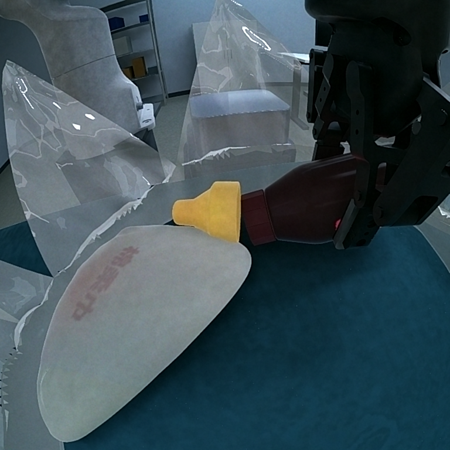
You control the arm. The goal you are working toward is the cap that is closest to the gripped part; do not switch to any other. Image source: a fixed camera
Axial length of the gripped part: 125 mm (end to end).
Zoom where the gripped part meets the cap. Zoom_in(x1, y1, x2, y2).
zoom_in(220, 130, 370, 280)
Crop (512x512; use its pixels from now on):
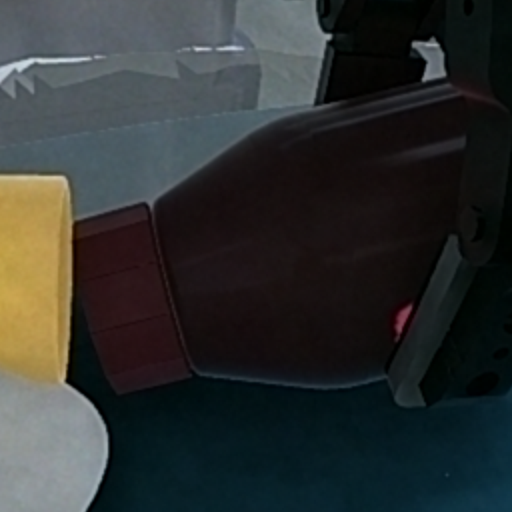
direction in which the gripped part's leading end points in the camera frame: [-0.93, 0.24, 0.26]
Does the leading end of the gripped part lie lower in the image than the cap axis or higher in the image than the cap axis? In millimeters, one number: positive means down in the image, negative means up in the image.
4
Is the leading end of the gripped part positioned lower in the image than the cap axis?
yes
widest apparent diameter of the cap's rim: 195 px
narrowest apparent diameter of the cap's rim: 13 px
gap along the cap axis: 7 mm
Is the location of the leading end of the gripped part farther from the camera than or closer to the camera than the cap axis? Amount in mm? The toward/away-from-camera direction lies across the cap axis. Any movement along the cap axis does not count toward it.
Unclear from this view: somewhere between 1 mm closer and 23 mm farther. I'd look again from closer, or from another side.
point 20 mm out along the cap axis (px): (166, 287)
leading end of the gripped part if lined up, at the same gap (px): (98, 285)
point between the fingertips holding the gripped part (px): (389, 265)
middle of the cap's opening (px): (65, 284)
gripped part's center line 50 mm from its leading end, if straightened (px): (334, 314)
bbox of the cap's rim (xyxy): [57, 187, 71, 382]
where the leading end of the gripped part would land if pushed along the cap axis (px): (66, 306)
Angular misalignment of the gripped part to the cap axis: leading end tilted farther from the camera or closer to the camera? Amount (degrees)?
farther, 8 degrees
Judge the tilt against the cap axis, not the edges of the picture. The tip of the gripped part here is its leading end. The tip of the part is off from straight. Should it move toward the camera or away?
toward
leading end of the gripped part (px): (99, 307)
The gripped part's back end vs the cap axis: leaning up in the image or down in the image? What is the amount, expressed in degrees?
up, 16 degrees
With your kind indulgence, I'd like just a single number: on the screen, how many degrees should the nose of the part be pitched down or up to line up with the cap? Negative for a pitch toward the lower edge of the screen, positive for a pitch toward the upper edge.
+16°
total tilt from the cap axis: 18 degrees
